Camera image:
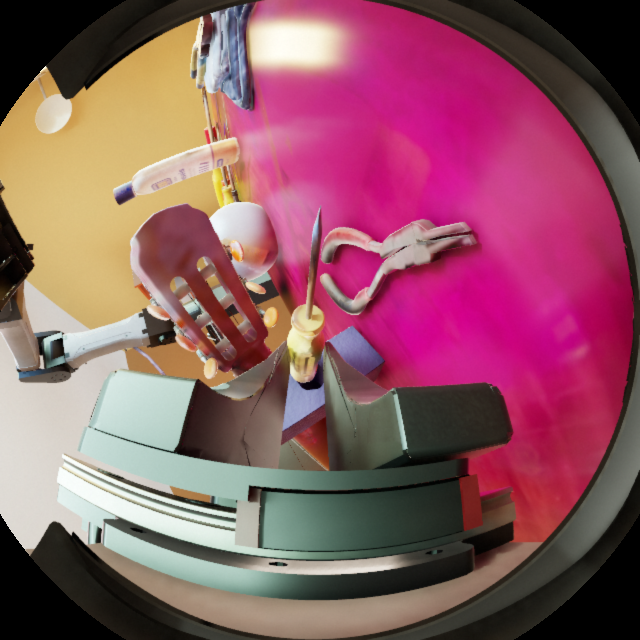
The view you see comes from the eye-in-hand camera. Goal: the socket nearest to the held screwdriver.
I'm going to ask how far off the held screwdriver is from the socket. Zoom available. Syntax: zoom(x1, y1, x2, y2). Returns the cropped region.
zoom(250, 300, 360, 410)
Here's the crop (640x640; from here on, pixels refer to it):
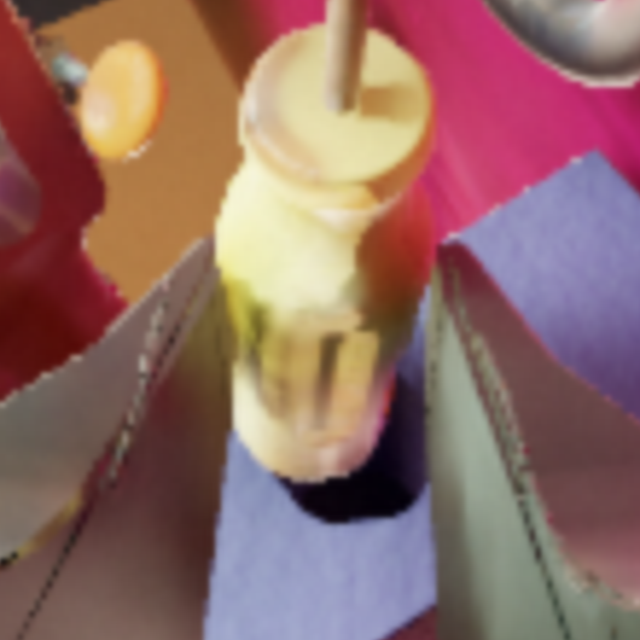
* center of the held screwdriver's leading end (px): (309, 415)
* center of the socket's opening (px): (353, 443)
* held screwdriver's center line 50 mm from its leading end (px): (329, 204)
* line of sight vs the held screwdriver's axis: 22°
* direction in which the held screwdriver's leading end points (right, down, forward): [-0.09, 0.54, 0.83]
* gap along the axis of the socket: 1.7 mm
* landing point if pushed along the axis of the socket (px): (310, 420)
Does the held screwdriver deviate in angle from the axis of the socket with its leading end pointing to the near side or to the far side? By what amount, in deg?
far side, 3°
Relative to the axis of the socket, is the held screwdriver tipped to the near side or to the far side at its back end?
near side
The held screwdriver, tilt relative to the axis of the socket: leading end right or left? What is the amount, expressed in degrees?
left, 5°
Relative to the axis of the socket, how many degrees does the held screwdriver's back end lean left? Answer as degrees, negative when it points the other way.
-5
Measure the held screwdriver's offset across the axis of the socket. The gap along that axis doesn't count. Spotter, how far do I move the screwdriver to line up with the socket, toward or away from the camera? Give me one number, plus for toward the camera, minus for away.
+3.4 mm
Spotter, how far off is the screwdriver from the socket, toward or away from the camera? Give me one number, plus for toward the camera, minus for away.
-3.4 mm
